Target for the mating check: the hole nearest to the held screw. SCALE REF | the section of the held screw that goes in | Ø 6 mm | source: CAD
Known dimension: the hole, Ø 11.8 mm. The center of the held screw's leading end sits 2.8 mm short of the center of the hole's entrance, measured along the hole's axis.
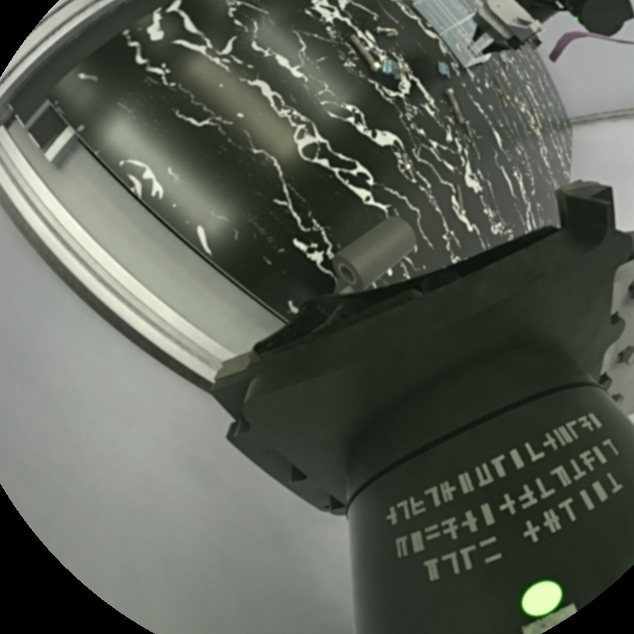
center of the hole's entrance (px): (347, 274)
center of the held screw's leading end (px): (351, 289)
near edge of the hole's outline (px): (350, 271)
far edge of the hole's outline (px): (344, 277)
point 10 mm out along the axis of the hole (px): (333, 284)
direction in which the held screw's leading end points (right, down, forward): [0.72, -0.57, 0.40]
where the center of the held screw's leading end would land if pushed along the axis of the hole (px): (355, 286)
